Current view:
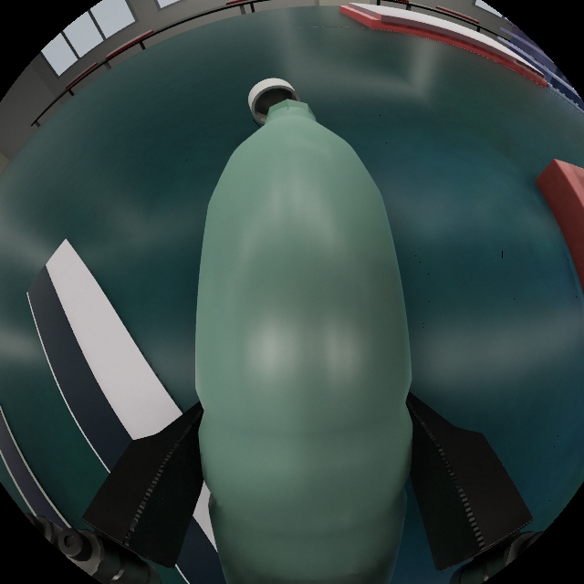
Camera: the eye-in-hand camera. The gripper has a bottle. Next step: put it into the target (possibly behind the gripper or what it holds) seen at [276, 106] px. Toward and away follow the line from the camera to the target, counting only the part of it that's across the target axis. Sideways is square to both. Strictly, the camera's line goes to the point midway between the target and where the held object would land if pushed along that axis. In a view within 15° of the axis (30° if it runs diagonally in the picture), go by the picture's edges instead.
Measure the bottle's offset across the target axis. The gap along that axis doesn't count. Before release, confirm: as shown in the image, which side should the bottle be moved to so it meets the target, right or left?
Left
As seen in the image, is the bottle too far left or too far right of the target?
Too far right
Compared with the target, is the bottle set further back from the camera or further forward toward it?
Further forward
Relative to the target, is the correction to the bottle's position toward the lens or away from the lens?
Away from the lens
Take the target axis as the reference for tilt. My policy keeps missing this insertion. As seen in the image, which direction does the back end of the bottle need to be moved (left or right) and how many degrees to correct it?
Right, 13 degrees
